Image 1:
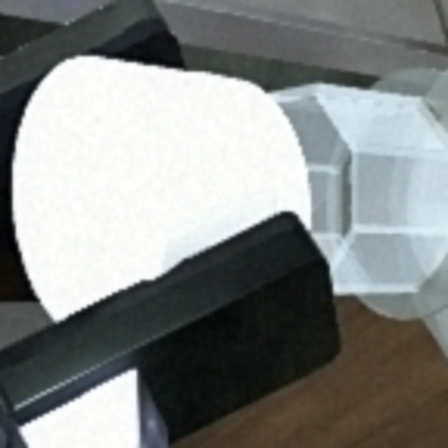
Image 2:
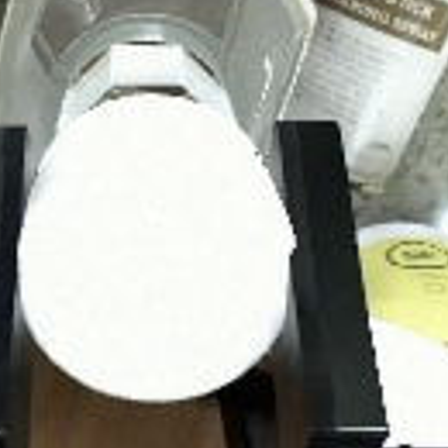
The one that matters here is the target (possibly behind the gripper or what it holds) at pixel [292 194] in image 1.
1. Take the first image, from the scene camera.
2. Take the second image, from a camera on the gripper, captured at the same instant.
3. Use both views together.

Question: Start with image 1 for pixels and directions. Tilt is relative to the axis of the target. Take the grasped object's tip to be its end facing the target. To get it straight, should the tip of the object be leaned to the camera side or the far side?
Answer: Lean it 2° to the camera side.

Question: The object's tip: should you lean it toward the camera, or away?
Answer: toward

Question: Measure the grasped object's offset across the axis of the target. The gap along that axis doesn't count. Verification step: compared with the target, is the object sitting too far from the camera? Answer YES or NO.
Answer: YES

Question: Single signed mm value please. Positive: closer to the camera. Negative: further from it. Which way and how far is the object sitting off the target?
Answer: -2

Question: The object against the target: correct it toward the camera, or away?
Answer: toward the camera

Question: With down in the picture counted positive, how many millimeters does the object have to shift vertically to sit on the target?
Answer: -3 mm

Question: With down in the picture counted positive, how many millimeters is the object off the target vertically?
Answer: 3 mm
